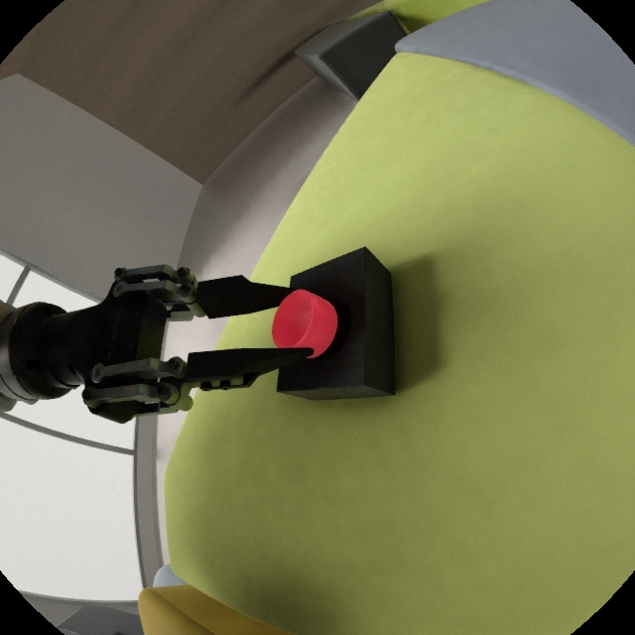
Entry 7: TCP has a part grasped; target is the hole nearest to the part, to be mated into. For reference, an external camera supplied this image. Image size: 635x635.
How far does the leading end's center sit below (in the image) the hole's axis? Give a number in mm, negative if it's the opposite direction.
+3
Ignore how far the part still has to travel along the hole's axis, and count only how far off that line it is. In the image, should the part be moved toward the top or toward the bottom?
Top
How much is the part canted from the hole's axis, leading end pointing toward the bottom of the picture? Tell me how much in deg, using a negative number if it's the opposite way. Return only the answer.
-4.0
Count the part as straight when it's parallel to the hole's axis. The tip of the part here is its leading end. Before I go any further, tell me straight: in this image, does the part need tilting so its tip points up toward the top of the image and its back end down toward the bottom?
No
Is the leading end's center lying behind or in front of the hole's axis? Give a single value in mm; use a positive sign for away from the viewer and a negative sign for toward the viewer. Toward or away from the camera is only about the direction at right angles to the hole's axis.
+2
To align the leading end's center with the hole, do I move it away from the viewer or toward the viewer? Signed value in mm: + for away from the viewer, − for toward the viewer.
-2
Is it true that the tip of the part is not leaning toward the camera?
No
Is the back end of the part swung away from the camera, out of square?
Yes
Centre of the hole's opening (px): (323, 327)
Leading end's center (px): (316, 329)
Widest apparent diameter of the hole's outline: 67 px
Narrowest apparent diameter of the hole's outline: 48 px
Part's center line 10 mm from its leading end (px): (303, 324)
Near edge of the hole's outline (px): (346, 339)
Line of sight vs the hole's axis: 44.7°
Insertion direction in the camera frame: [0.63, 0.36, 0.69]
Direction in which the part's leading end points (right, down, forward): [0.70, 0.32, 0.64]
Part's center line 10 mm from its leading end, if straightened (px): (304, 323)
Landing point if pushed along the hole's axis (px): (318, 330)
